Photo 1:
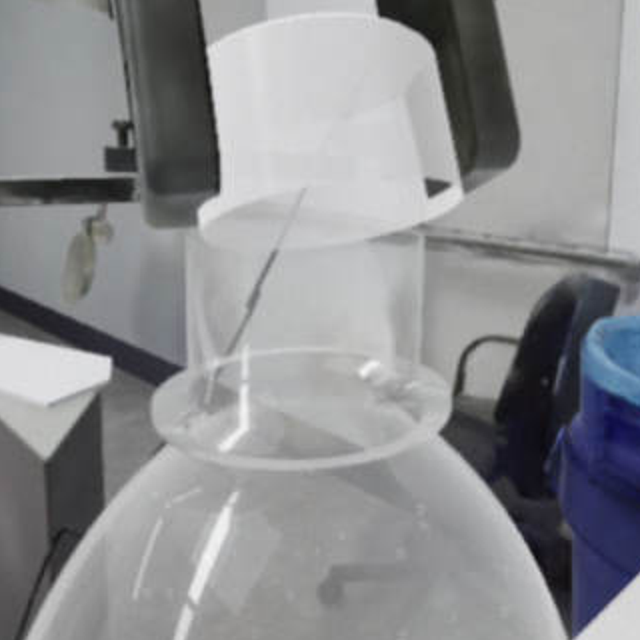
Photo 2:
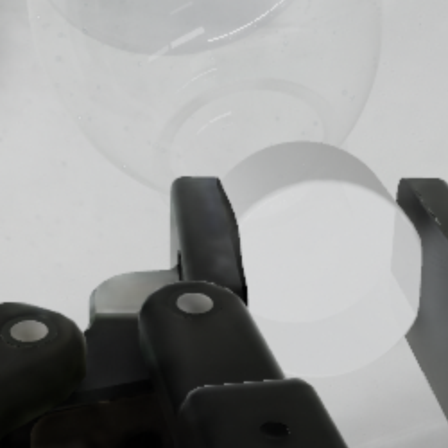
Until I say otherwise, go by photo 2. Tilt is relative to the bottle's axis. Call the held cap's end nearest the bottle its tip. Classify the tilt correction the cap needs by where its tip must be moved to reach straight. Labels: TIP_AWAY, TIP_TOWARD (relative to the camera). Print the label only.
TIP_TOWARD
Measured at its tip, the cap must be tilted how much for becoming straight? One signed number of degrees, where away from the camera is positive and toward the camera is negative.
-22°
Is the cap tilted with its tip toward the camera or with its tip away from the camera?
It's tilted 22° with its tip away from the camera.
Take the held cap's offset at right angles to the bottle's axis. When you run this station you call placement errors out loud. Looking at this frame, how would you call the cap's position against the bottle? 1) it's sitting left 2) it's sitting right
2
